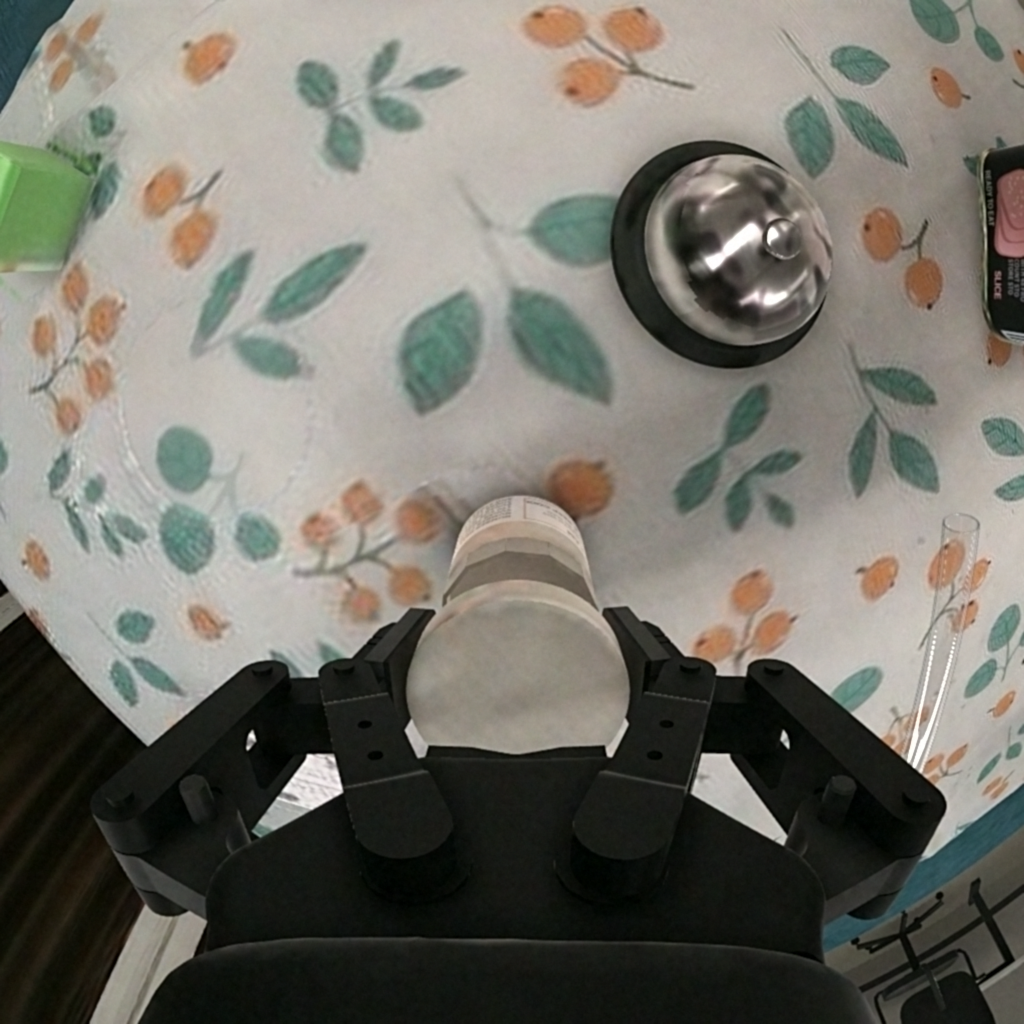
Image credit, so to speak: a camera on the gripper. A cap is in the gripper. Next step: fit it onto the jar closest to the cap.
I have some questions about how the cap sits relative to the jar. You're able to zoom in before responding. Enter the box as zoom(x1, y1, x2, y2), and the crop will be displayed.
zoom(340, 490, 660, 810)
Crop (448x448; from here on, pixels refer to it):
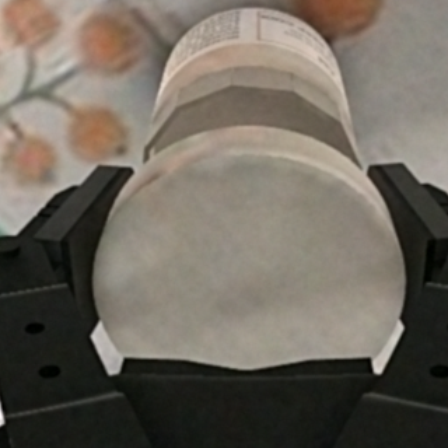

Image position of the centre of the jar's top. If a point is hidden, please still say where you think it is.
(250, 184)

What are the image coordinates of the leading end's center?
(249, 262)

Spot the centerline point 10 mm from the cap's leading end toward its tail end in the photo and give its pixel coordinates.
(248, 290)

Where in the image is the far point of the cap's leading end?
(247, 375)

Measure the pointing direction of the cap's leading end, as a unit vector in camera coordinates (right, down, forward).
[0.02, -0.21, 0.98]

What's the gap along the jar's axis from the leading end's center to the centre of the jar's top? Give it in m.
0.0271 m

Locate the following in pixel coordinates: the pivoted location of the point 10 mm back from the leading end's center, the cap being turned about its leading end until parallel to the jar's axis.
(248, 298)

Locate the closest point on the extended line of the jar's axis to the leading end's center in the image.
(248, 263)

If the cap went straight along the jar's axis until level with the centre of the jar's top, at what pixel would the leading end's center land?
(251, 184)

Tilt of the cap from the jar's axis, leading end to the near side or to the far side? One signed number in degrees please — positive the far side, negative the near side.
9

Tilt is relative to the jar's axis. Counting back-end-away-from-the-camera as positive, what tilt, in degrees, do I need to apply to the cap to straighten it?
9 degrees

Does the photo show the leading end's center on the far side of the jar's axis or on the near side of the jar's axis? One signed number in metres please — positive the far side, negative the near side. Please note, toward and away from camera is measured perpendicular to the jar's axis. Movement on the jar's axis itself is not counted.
-0.0002
